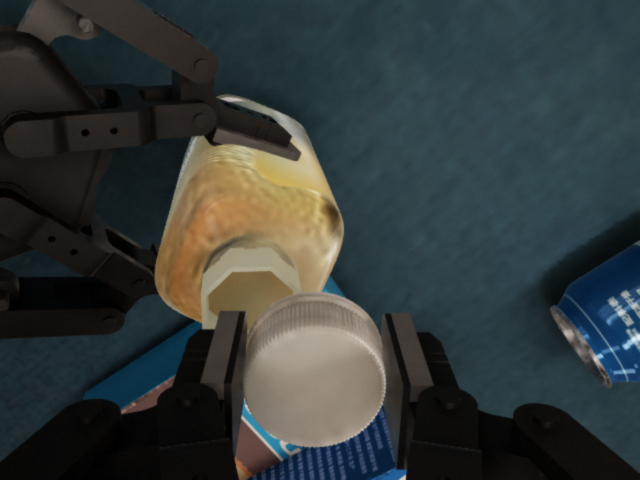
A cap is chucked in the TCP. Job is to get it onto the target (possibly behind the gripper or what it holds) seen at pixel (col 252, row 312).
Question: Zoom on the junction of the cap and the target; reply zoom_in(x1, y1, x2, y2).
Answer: zoom_in(50, 110, 420, 480)
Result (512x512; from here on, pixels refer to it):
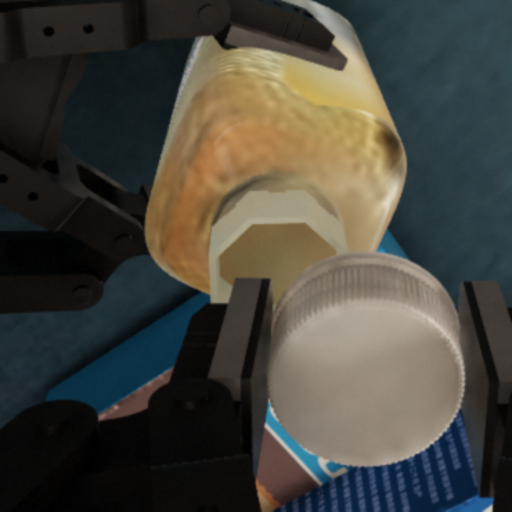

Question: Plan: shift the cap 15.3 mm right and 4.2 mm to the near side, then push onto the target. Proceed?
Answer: No. That move goes the wrong way. Tilt the cap's rear end 5.2 deg right, pivoting on its leading end. Shift the cap 15.3 mm left and 4.2 mm to the near side. Then push it straight on.
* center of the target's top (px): (280, 280)
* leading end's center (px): (364, 336)
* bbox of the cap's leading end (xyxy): [270, 251, 459, 415]
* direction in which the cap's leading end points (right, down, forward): [-0.03, -0.36, 0.93]
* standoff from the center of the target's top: 20.2 mm
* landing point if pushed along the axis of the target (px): (354, 286)
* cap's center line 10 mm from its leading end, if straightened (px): (370, 364)
